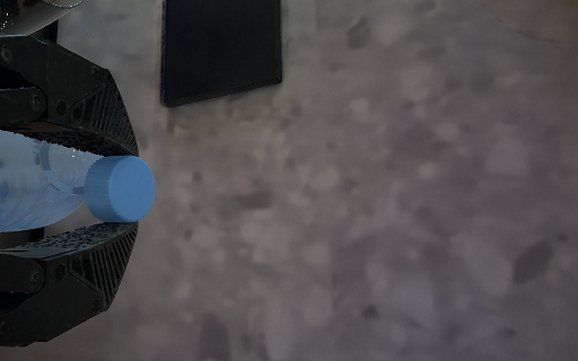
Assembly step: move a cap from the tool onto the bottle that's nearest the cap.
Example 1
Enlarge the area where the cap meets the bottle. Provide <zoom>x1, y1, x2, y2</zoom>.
<zoom>0, 70, 210, 280</zoom>
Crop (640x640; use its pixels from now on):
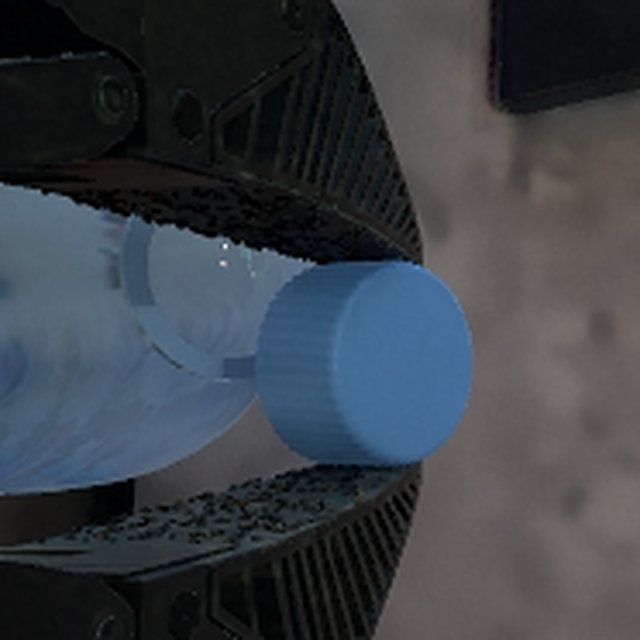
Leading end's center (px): [335, 363]
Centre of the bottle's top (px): [272, 266]
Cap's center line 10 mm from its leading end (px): [389, 363]
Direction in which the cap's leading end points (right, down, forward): [-0.94, 0.02, 0.34]
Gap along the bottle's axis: 5 mm
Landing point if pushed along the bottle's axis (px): [310, 367]
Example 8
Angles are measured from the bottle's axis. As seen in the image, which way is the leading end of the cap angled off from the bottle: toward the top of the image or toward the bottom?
top
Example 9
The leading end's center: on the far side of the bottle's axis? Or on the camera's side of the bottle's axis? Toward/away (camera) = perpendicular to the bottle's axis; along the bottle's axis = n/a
Far side
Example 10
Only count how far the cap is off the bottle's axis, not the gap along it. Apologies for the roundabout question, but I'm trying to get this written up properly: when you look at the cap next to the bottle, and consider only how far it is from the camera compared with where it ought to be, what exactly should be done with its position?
Move it closer to the camera
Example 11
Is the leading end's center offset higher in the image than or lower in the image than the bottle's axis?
Lower
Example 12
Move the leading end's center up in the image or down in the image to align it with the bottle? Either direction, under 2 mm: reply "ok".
Up
